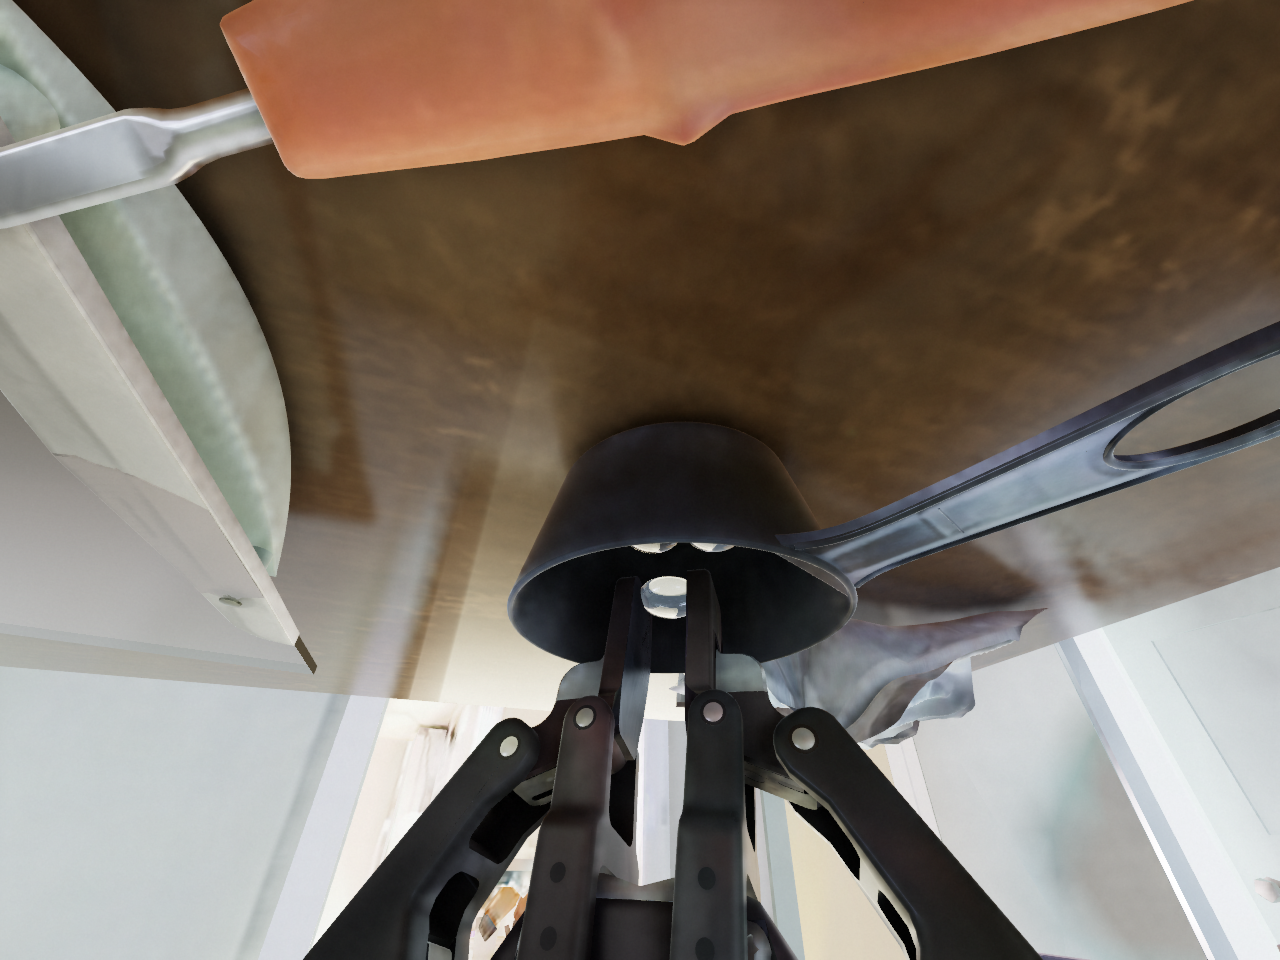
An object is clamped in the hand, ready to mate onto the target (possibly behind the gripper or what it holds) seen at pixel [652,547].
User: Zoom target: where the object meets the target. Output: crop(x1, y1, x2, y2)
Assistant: crop(620, 490, 730, 600)
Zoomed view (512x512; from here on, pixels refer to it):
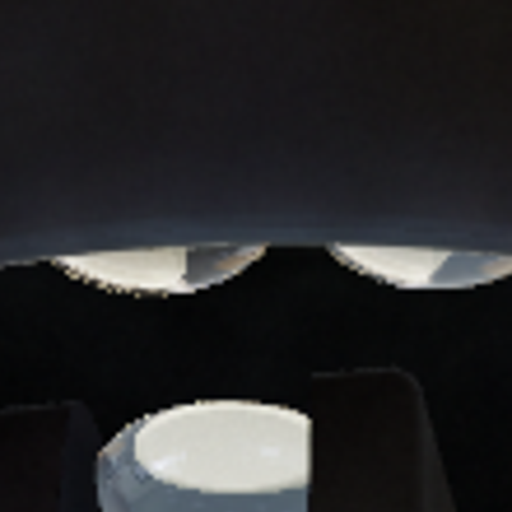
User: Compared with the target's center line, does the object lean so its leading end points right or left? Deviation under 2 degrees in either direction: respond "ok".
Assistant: ok
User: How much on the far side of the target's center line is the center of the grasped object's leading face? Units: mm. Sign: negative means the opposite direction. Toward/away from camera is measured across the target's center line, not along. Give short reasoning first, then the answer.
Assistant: Leading end at (231, 450), target at (151, 267)
Gap along the axis ≈ 12.8 mm
Pushed straight on, it lands at (227, 282)
Its miss has a component of 14.9 px farther from the camera
Scale that way ≈ 6.92 px/mm
Offset = 14.9 / 6.92 = 2.2 mm
Final answer: 2.2
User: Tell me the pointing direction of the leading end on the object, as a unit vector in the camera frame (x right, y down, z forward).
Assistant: [0.04, -0.79, 0.62]
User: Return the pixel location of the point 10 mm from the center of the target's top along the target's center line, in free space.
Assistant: (151, 398)
